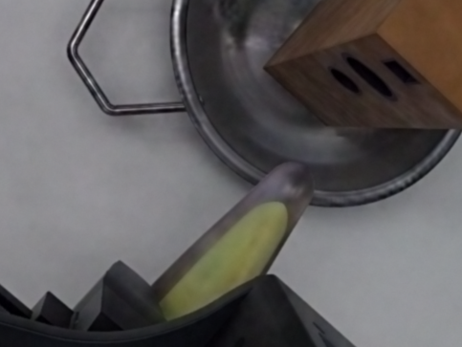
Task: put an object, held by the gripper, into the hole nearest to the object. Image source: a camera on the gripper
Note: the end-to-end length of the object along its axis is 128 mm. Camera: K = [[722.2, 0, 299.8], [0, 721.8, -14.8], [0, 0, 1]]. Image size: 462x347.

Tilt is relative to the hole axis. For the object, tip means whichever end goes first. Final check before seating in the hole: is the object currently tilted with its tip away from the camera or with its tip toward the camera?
It is tilted with its tip 4° toward the camera.
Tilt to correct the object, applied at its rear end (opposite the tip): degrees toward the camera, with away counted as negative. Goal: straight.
4°
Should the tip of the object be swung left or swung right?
It should be swung left.
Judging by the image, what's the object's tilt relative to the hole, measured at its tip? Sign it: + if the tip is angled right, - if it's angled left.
3°
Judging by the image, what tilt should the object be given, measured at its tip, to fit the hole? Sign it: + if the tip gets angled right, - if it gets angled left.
-3°
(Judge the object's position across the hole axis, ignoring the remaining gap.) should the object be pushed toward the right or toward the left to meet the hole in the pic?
toward the left
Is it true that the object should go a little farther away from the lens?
No
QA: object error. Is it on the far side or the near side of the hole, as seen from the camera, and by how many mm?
Far side, 3.0 mm
